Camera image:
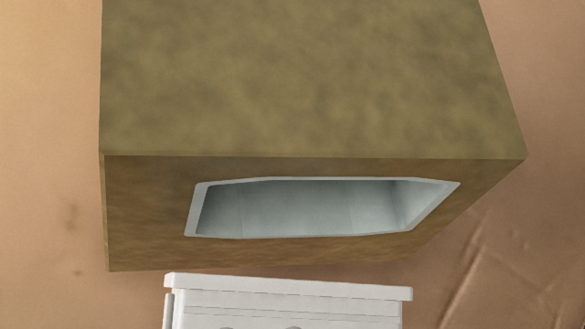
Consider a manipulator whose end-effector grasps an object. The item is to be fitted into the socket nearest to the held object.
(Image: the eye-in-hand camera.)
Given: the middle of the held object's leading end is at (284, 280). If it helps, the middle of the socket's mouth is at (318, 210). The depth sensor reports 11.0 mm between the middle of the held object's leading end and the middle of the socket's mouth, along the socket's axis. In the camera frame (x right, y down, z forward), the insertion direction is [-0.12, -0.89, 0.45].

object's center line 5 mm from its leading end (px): (282, 307)
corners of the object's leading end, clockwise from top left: (164, 273), (170, 271), (414, 286), (371, 286)
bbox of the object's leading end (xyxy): [164, 271, 414, 286]
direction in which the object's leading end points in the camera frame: [0.06, -0.98, 0.20]
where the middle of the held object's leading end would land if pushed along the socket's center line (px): (277, 225)
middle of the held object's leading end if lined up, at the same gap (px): (326, 266)
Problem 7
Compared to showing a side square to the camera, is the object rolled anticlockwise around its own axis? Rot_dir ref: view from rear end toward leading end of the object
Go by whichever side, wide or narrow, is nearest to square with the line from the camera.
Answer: no
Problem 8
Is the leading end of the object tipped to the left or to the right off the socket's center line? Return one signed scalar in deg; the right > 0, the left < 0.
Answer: 10.5
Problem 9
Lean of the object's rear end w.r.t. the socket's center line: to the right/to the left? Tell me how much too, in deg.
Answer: left, 10.5°
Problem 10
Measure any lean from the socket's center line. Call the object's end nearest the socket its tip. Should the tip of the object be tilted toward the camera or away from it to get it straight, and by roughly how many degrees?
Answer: Away from the camera, 14.8°
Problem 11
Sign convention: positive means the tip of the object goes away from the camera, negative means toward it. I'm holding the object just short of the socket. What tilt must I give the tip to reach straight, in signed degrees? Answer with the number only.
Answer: 14.8
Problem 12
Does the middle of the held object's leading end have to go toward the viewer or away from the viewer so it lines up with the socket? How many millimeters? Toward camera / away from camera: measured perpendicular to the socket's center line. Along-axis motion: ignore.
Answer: toward, 5 mm
